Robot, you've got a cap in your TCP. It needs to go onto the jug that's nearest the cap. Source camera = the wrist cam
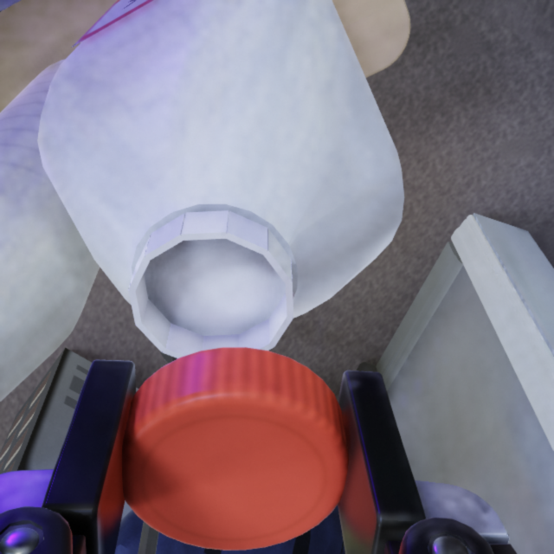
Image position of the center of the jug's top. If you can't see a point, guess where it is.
x=211, y=303

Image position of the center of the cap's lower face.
x=235, y=426

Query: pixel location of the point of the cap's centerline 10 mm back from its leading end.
x=234, y=468

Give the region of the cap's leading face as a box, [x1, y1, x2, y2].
[127, 342, 341, 496]

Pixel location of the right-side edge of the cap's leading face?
x=341, y=431

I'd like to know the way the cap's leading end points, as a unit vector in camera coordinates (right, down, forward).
[-0.03, -0.55, 0.84]

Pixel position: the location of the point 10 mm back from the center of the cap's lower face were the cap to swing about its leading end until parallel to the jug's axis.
x=233, y=468

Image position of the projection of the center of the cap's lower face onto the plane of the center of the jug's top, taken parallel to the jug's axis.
x=239, y=345

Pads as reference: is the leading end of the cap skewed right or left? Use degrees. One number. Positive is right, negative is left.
0

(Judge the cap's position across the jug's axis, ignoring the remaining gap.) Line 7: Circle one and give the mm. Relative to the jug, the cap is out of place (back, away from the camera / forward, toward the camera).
Back, away from the camera, 10.6 mm

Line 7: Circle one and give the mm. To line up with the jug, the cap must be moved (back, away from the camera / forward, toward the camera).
Forward, toward the camera, 10.6 mm
